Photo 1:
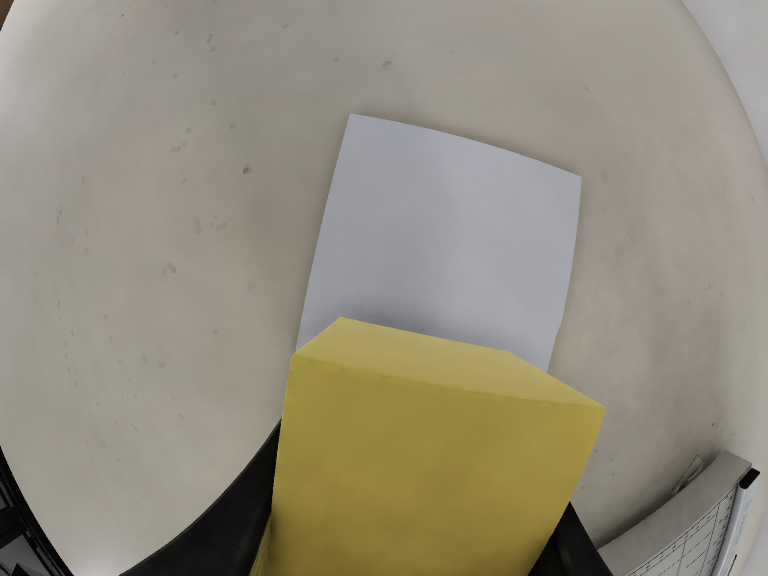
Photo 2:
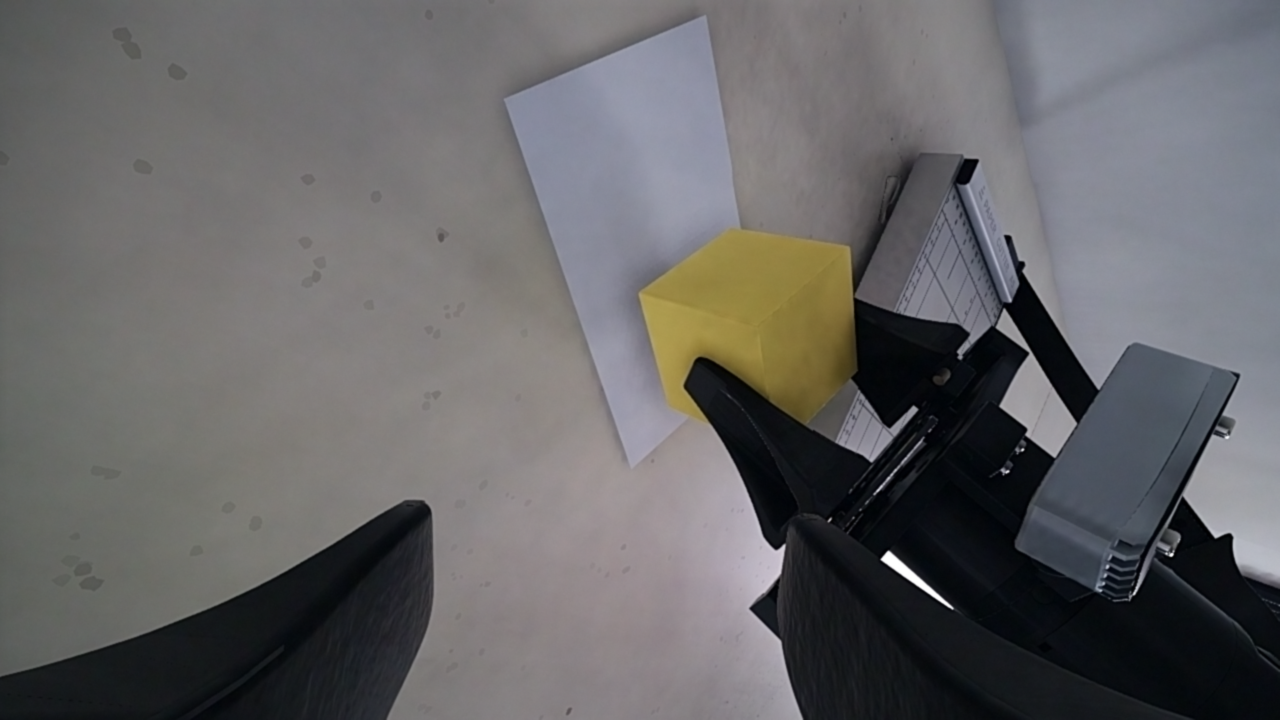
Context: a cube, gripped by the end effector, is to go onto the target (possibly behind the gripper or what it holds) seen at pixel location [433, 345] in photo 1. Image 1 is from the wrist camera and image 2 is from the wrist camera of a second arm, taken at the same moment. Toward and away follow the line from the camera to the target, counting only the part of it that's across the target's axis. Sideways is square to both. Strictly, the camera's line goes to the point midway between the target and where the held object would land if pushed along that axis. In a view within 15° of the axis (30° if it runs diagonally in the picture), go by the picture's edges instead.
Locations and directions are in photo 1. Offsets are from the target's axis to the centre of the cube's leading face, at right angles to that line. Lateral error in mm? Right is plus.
-18.1 mm
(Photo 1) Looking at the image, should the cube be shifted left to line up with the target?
No
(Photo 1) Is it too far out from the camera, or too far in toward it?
Too far out from the camera, 16.7 mm.
